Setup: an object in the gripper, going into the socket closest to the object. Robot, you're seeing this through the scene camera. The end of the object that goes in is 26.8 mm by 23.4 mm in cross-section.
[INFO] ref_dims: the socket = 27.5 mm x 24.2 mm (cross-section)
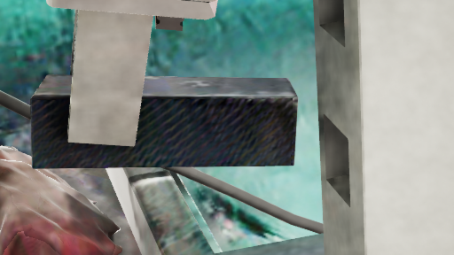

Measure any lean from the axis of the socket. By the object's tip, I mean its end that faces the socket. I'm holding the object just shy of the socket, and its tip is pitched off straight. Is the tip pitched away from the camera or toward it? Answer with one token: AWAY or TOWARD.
TOWARD
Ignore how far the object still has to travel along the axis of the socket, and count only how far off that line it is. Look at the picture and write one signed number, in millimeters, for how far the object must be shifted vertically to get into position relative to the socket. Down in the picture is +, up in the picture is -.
+16.9 mm
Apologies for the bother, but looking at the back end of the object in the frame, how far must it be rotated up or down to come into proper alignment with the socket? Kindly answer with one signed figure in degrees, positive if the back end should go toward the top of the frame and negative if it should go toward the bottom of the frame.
-11°
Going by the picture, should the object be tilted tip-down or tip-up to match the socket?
tip-up
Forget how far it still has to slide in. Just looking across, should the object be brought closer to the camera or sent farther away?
closer
